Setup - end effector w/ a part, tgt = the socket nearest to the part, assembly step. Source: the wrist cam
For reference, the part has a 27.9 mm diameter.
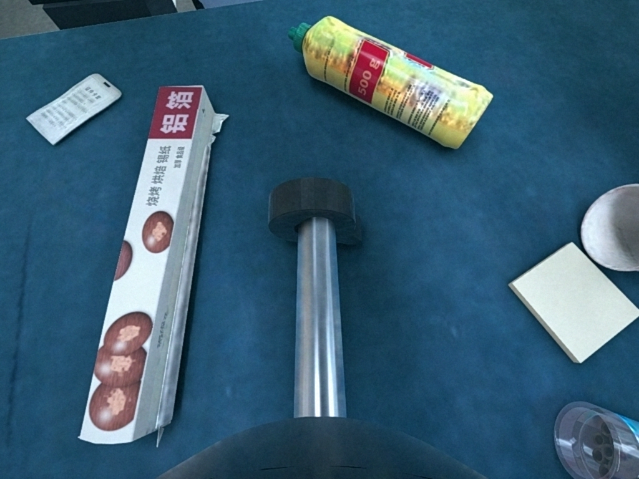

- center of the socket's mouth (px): [312, 228]
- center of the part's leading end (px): [316, 227]
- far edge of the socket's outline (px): [312, 235]
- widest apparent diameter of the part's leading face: 37 px
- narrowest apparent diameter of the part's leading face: 21 px
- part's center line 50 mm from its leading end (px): [317, 288]
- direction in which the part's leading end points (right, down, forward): [-0.02, -0.84, 0.54]
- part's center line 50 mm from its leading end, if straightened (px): [318, 293]
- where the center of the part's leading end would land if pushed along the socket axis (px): [316, 220]
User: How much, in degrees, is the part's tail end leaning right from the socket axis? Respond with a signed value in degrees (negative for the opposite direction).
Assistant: -0.7
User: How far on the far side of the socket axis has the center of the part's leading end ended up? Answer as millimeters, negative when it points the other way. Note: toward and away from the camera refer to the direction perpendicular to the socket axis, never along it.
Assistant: -16
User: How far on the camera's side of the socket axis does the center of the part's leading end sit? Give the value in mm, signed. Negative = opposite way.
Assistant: 16
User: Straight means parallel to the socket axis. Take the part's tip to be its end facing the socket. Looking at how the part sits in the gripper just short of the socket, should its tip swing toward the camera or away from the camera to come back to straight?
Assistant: Its tip should swing 12.8° toward the camera.
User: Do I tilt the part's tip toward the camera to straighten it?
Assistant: Yes.
